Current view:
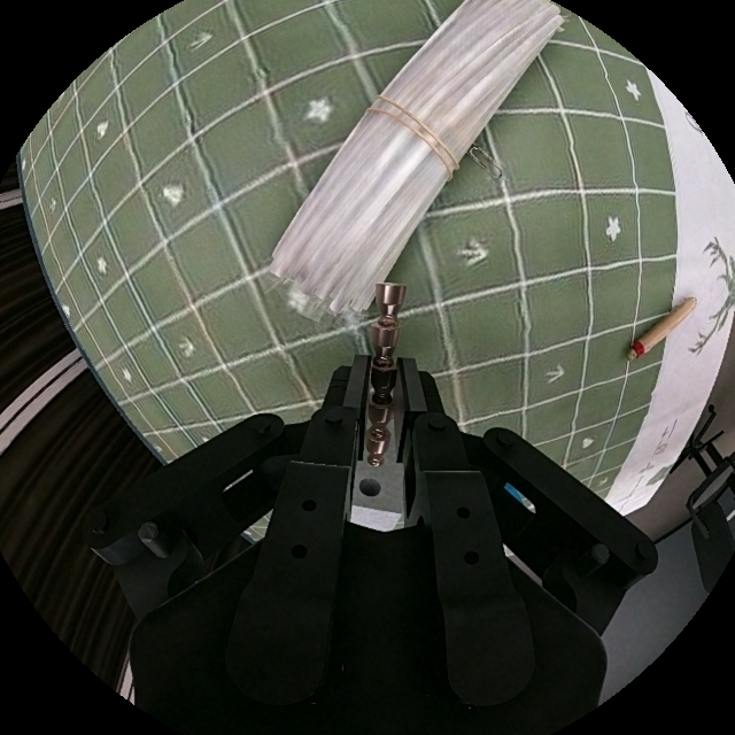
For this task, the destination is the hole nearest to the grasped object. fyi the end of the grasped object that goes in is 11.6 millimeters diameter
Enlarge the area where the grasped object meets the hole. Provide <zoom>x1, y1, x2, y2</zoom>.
<zoom>300, 370, 460, 530</zoom>
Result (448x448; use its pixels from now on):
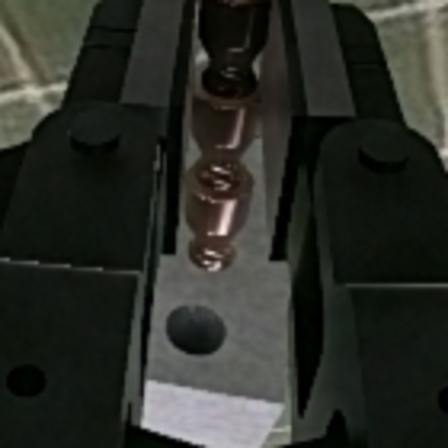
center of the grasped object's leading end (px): (211, 257)
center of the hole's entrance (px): (195, 329)
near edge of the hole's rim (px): (187, 354)
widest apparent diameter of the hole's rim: 62 px
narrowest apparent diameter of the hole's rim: 50 px
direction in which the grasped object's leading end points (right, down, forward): [-0.06, 0.94, 0.33]
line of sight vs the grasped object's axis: 52 deg
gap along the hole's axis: 28.6 mm
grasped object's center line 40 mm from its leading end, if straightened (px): (268, 75)
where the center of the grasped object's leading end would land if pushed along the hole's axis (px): (183, 343)

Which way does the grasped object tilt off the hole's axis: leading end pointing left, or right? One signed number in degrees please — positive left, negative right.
-10

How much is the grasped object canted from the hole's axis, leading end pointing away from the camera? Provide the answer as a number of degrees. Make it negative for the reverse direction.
-12

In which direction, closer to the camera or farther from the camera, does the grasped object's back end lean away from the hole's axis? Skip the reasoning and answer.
farther

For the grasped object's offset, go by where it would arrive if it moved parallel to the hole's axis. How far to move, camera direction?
4.2 mm away from the camera.

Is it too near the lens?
Yes
